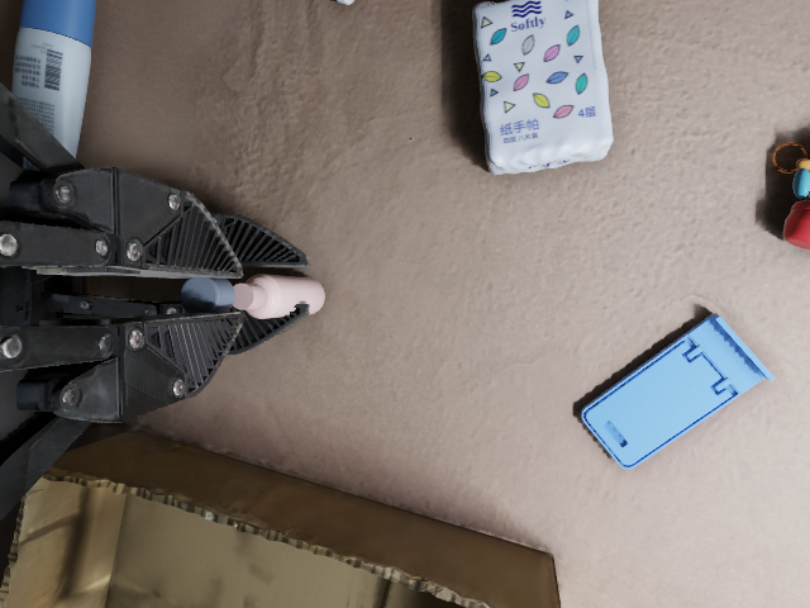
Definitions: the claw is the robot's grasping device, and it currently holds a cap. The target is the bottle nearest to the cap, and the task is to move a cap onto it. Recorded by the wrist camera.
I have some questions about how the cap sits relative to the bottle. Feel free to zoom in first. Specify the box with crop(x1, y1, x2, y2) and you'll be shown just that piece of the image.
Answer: crop(170, 210, 300, 340)
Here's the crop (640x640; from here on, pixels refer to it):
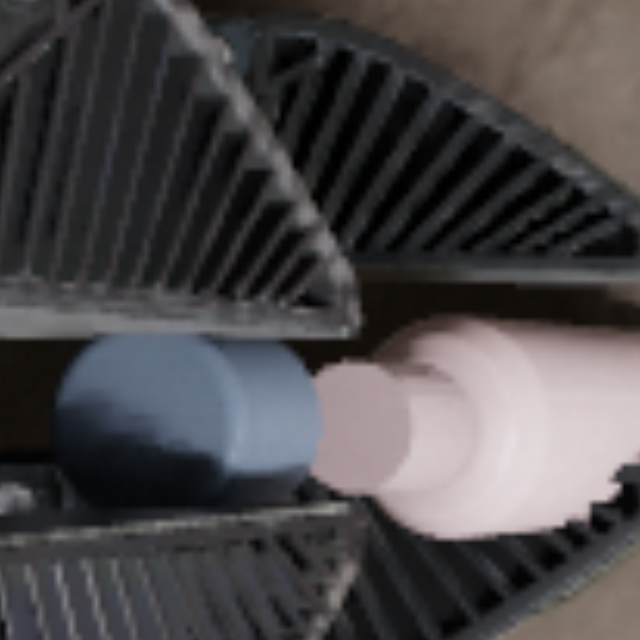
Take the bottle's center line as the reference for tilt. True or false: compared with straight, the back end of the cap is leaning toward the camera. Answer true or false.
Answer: true
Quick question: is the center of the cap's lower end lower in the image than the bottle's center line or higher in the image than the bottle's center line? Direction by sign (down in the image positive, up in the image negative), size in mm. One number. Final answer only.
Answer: -0.4
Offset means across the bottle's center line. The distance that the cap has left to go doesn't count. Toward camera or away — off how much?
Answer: 2.5 mm toward the camera.
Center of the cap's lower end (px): (234, 422)
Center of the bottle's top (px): (353, 427)
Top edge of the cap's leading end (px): (233, 325)
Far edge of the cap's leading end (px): (141, 422)
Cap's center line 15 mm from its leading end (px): (143, 423)
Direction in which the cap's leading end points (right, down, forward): [0.08, -0.02, 1.00]
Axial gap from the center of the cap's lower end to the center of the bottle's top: 21.7 mm
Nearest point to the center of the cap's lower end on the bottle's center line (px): (205, 427)
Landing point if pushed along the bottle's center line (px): (379, 423)
